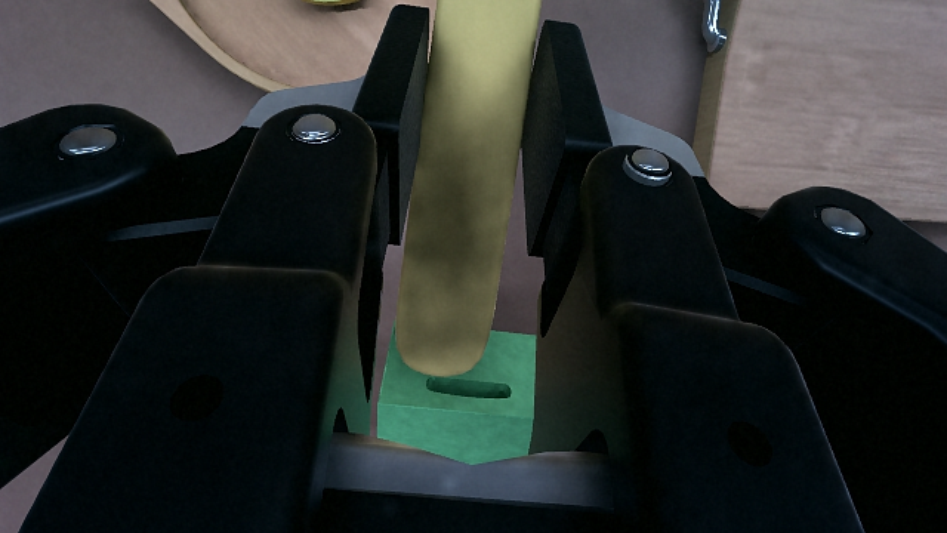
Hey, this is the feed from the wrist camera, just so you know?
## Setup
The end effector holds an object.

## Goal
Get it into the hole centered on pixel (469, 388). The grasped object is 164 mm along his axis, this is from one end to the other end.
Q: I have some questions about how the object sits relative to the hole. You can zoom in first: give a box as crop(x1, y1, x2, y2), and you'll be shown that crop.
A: crop(260, 50, 650, 440)
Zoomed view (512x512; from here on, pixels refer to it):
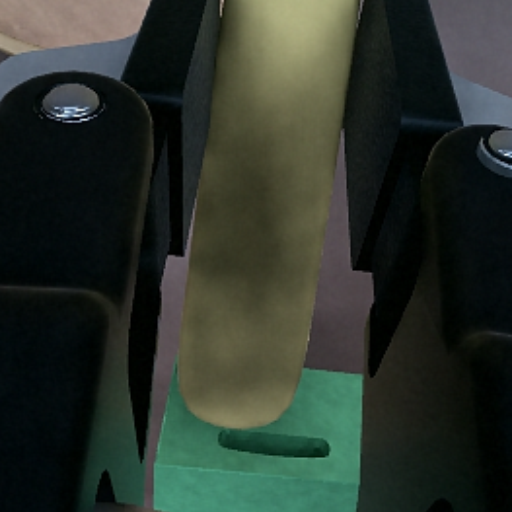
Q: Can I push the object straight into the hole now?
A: No. Tilt the object's tail end 6° towards the camera, pivoting on its leading end. Move the object 10.0 mm right and 3.5 mm away from the camera. Then push it straight in.
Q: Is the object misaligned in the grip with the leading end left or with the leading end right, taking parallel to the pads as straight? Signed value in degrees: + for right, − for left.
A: -1
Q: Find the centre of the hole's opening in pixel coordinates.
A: (274, 444)
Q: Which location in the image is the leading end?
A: (231, 424)
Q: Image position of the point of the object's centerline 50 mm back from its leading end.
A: (262, 217)
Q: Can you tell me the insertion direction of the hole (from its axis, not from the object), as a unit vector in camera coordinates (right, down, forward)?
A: [-0.15, 0.75, 0.65]
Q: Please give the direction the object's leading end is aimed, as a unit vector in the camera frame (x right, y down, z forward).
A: [-0.15, 0.81, 0.57]
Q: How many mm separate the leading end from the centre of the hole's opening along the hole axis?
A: 8.9 mm
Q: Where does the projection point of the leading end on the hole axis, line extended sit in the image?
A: (280, 421)
